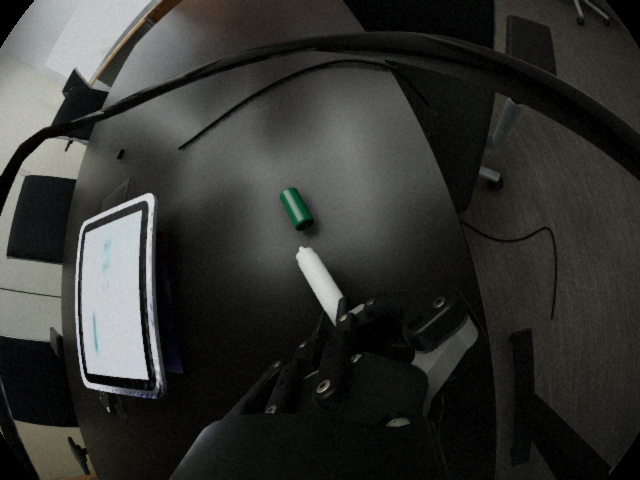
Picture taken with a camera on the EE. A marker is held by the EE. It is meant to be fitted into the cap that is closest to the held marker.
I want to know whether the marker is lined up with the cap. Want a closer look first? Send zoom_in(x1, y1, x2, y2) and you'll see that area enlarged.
zoom_in(240, 210, 350, 320)
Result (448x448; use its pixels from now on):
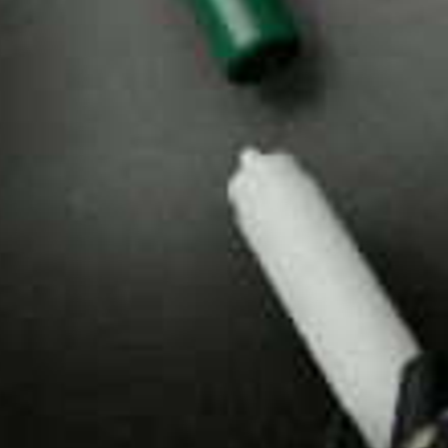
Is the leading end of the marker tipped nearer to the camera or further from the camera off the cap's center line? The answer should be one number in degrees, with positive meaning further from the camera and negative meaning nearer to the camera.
+7
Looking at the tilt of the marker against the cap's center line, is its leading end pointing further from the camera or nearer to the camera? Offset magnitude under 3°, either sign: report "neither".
further
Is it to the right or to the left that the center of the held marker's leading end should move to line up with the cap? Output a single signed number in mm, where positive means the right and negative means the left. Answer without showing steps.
+12
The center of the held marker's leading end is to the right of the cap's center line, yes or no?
no
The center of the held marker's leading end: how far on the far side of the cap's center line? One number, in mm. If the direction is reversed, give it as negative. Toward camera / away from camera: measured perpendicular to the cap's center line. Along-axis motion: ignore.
-15
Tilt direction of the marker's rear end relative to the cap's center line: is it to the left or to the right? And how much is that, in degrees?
right, 3°
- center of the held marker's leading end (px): x=246, y=151
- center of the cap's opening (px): x=266, y=63
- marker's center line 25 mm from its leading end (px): x=305, y=251
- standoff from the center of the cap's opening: 23 mm
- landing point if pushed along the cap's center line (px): x=200, y=61
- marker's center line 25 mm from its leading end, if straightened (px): x=302, y=259
